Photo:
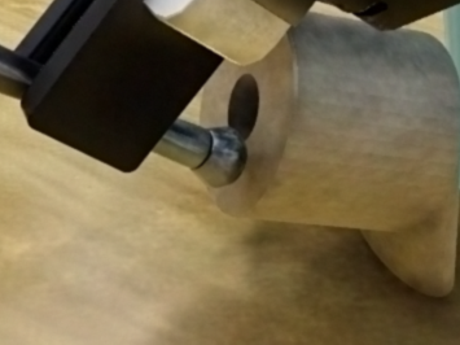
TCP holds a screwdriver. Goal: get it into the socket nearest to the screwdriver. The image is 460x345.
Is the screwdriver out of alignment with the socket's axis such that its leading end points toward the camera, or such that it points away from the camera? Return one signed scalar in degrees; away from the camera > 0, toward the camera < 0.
+10
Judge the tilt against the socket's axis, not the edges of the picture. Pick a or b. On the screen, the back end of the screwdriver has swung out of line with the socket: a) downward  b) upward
b
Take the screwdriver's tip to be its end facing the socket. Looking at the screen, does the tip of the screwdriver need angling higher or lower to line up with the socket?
Higher
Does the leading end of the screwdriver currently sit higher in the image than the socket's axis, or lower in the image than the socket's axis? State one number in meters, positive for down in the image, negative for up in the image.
+0.0098
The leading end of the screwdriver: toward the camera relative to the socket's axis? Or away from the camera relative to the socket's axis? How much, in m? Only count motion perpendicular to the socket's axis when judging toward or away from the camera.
0.0053 m toward
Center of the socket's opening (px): (243, 108)
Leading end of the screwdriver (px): (233, 162)
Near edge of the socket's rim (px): (258, 109)
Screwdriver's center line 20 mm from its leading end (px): (141, 126)
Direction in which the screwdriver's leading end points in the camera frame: [0.74, 0.39, 0.55]
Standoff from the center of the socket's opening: 0.0031 m
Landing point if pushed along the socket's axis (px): (248, 164)
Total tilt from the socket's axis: 16°
